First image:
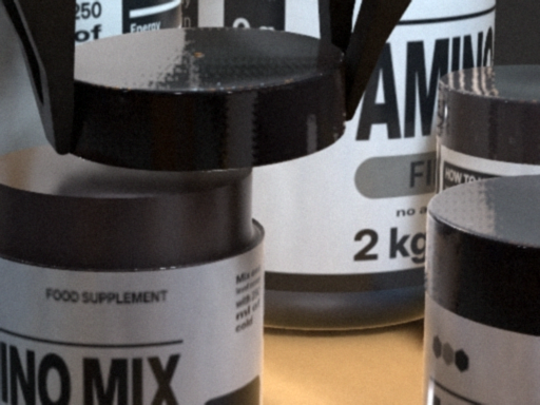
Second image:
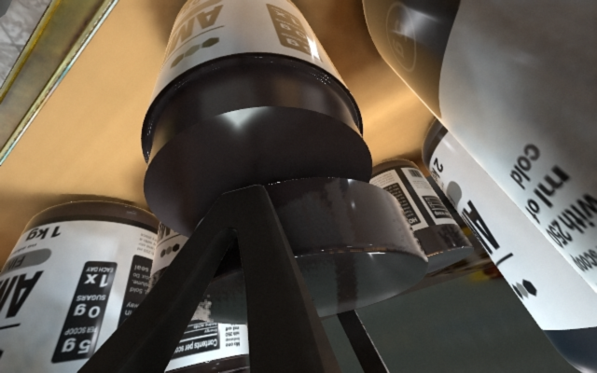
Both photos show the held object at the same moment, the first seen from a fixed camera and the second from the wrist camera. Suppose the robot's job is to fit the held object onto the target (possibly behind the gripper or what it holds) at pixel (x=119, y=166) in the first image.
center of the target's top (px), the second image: (269, 200)
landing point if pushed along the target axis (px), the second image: (296, 224)
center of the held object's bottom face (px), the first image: (200, 130)
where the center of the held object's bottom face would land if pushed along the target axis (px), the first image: (200, 160)
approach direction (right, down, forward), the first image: [-0.01, 0.97, 0.24]
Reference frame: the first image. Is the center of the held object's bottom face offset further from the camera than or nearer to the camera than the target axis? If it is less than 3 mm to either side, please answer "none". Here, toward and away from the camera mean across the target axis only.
further
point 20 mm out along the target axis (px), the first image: (119, 104)
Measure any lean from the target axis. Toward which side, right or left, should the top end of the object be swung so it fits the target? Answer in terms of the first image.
right
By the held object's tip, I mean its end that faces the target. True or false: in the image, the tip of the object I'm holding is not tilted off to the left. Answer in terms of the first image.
True
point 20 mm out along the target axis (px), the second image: (276, 247)
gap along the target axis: 9.6 mm
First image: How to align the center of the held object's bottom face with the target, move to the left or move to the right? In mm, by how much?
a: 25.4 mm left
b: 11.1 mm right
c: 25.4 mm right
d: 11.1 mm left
a
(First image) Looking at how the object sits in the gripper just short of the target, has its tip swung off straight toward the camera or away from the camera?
Its tip has swung 3.8° away from the camera.
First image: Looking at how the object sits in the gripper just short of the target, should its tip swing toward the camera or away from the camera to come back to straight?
Its tip should swing 3.8° toward the camera.
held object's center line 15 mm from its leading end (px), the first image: (198, 84)
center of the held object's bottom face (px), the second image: (300, 242)
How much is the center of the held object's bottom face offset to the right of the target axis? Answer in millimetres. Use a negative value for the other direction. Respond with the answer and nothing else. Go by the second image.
9.7
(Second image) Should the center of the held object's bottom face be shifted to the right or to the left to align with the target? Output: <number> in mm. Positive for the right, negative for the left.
-9.7
